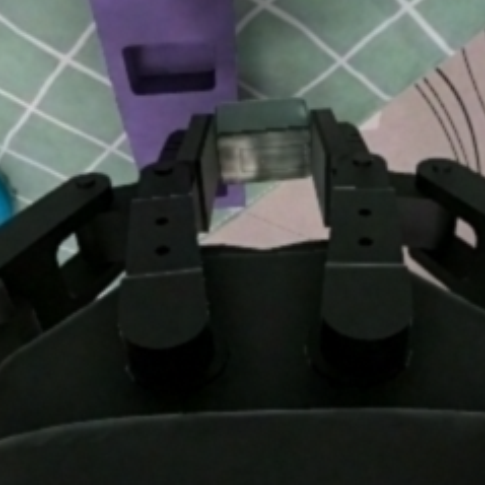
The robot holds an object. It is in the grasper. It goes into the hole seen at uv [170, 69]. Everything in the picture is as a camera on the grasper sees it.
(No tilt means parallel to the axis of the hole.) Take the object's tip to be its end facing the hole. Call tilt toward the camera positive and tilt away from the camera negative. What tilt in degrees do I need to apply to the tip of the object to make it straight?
+11°
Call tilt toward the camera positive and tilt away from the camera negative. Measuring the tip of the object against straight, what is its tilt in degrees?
-11°
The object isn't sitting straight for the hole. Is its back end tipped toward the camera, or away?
Toward
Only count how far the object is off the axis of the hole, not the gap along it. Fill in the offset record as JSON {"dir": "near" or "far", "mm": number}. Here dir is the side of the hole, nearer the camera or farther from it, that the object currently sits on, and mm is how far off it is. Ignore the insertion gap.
{"dir": "far", "mm": 9.2}
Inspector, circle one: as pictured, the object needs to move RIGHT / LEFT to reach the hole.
Left
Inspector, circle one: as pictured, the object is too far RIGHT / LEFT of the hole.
Right
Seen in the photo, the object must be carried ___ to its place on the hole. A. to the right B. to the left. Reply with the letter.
B
